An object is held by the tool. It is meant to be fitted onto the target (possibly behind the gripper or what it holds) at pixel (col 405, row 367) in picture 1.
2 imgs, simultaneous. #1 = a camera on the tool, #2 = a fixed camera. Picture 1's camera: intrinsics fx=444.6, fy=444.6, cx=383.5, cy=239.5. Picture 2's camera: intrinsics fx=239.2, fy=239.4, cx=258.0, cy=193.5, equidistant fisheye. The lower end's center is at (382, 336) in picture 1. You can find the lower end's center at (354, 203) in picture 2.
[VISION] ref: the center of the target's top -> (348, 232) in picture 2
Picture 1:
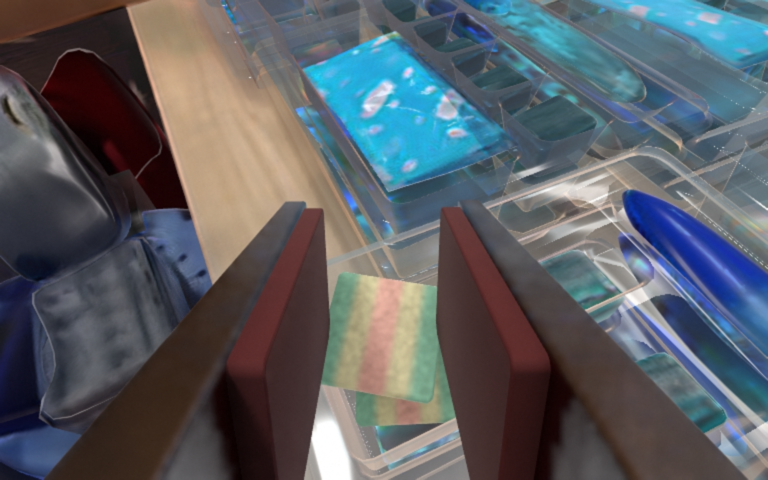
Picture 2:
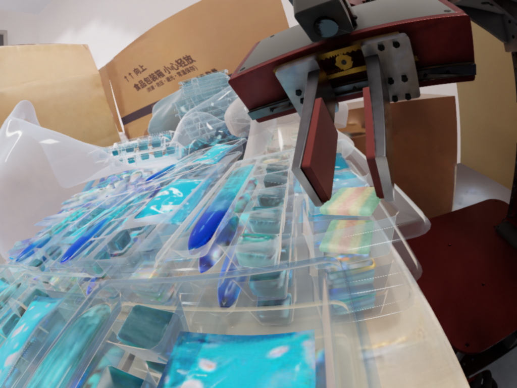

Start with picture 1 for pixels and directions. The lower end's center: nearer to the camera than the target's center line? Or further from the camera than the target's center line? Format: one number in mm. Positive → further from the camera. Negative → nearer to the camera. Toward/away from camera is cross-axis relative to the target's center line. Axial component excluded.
0
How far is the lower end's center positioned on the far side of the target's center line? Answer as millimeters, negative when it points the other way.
0
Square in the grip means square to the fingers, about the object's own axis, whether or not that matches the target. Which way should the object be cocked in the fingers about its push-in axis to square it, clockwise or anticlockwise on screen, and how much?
anticlockwise, 11°
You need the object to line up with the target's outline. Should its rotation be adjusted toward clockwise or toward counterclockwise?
It should be adjusted toward counterclockwise.
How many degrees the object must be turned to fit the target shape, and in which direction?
12° counterclockwise
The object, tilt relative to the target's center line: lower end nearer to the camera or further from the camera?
Further
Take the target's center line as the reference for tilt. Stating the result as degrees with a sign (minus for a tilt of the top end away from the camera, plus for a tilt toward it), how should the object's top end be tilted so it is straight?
-4°
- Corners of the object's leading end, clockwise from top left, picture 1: (340, 277), (444, 293), (431, 405), (311, 383)
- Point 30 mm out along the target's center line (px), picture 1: (399, 288)
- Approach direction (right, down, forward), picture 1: [0.07, 0.63, 0.78]
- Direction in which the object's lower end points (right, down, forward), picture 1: [-0.01, 0.58, 0.82]
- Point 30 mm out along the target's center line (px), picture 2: (340, 165)
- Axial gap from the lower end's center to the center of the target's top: 14 mm
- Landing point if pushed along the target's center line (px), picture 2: (356, 233)
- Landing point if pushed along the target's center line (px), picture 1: (386, 367)
